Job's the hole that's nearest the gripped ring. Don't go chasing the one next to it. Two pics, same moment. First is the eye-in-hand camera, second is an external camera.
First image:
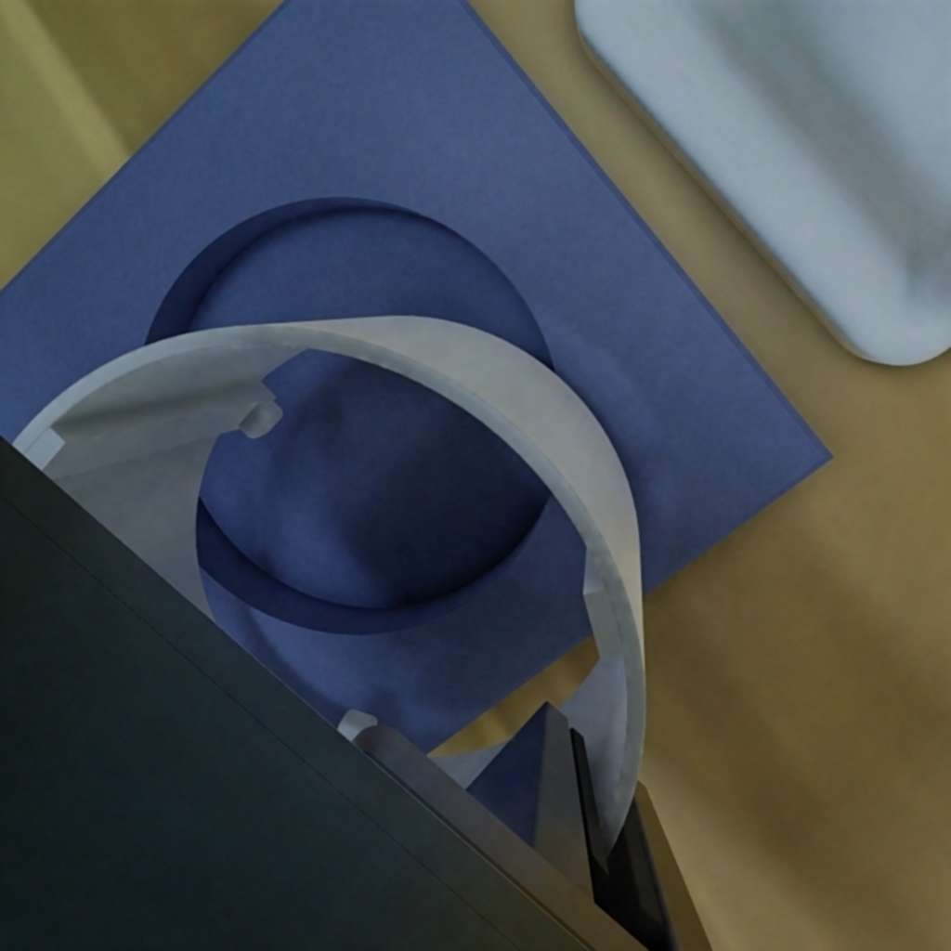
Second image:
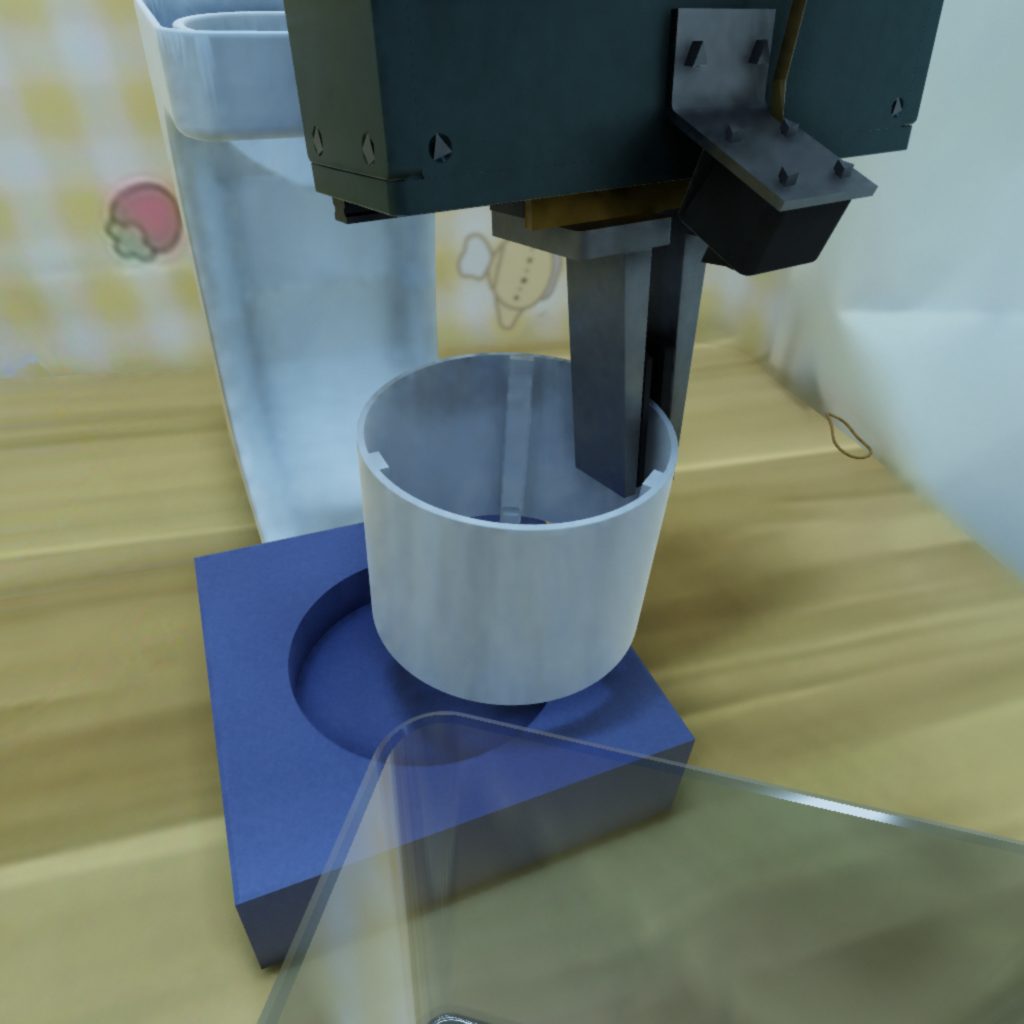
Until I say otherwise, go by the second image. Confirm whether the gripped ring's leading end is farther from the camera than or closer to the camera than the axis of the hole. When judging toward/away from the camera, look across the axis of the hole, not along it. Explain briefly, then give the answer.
The second image: leading end at (506, 594), hole at (426, 646)
The first image: leading end at (403, 551), hole at (341, 424)
Let g be the gap along the axis, d the offset away from the second image's camera, and s the offset to the right in the second image
s ≈ 24.5 mm
In the second image it looks 14.5 mm out along the axis: 0.66 g + 0.75 d - 0.06 s = 14.5
In the first image it looks -1.3 mm out along the axis: 0.31 g - 0.95 d + 0.05 s = -1.3
Solving: g = 15.4 mm, d = 7.7 mm
So: farther

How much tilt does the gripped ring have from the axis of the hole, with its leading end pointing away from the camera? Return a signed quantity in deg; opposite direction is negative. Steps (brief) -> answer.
Leading end at (506, 594)
50 mm back along its center line: (515, 464)
If it were straight, that would be at (514, 463)
The difference has a component of 0.9 px closer to the camera
At about 2.14 px/mm, that's 0.9 / 2.14 = 0.4 mm
Its rear end leans asin(0.4 / 50) = 0° that way
So: 0
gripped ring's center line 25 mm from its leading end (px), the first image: (365, 593)
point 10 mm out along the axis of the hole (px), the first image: (325, 431)
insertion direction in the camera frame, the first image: [0.15, -0.17, 0.97]
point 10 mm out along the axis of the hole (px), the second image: (426, 624)
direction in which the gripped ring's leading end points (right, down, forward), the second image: [-0.06, 0.77, 0.63]
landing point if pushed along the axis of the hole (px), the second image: (503, 628)
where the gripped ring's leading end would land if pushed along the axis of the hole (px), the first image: (421, 531)

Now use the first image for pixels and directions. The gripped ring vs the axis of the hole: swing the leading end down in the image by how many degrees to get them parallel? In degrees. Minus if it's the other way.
0

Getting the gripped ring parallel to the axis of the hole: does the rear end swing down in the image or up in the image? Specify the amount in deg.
0 degrees
